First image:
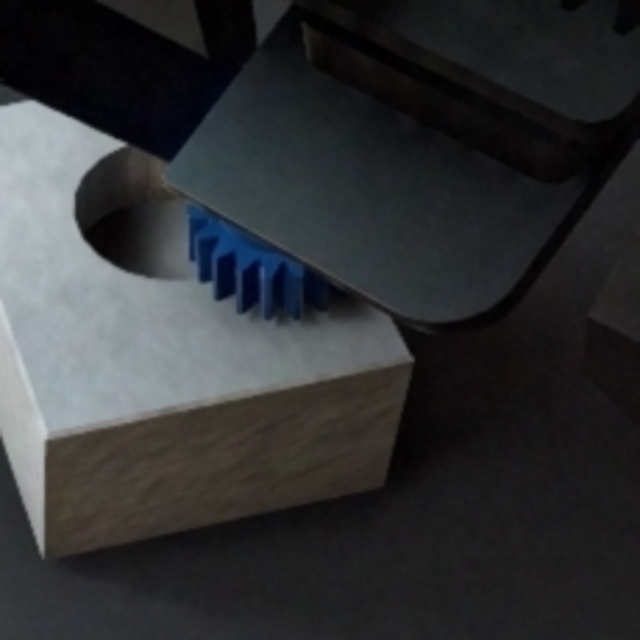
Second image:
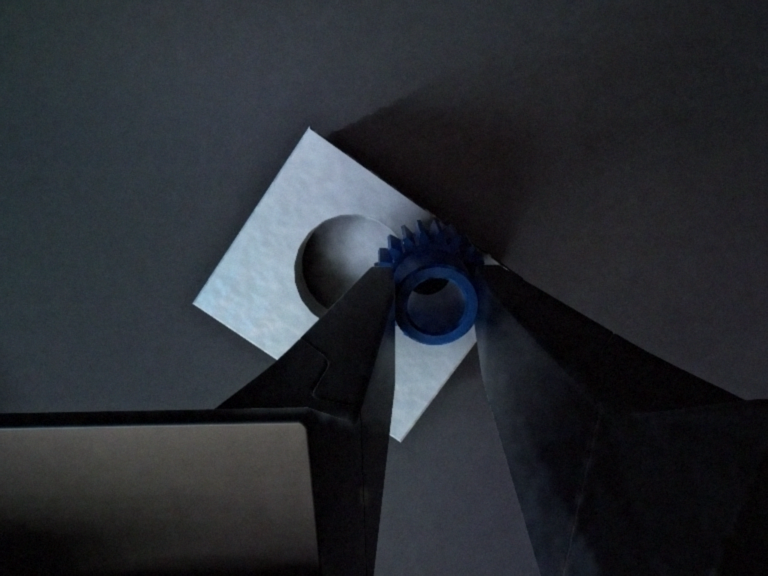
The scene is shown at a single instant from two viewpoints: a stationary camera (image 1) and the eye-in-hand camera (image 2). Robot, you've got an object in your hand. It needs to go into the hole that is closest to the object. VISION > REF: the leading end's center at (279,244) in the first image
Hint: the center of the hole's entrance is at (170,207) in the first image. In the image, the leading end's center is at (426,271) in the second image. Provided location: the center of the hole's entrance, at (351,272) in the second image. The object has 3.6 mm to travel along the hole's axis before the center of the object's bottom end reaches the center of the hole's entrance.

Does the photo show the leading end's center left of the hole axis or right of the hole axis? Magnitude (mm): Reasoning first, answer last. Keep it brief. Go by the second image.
Leading end at (426,271), hole at (351,272)
Gap along the axis ≈ 3.6 mm
Pushed straight in, it lands at (425,269)
Its miss has a component of 74.0 px right
Scale that way ≈ 4.64 px/mm
Offset = 74.0 / 4.64 = 15.9 mm
Answer: right, 15.9 mm
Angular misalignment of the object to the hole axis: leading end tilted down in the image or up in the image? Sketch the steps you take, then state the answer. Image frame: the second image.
Leading end at (426,271)
20 mm back along its center line: (435,306)
If it were straight, that would be at (434,286)
The difference has a component of 19.5 px down in the image
At about 5.55 px/mm, that's 19.5 / 5.55 = 3.5 mm
Its back end leans asin(3.5 / 20) = 10° that way, so its leading end points up in the image
Answer: up
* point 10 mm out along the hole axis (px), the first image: (175,154)
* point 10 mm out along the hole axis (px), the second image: (348,279)
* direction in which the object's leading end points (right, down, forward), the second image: [-0.01, -0.33, 0.94]
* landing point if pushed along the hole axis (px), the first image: (276,263)
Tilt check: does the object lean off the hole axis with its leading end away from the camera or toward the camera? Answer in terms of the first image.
away
